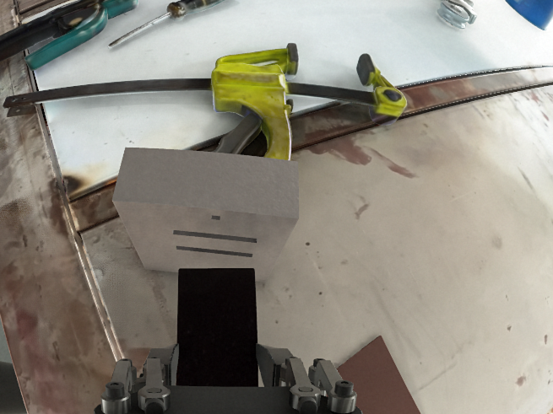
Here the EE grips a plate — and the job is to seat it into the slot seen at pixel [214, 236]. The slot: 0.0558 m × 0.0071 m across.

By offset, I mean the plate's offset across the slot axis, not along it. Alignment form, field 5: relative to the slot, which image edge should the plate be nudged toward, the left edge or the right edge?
Left edge
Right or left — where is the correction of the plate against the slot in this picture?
Left
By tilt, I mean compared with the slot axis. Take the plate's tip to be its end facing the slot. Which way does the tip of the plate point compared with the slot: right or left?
Left
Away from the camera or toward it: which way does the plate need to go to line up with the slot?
toward
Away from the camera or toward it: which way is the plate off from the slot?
away
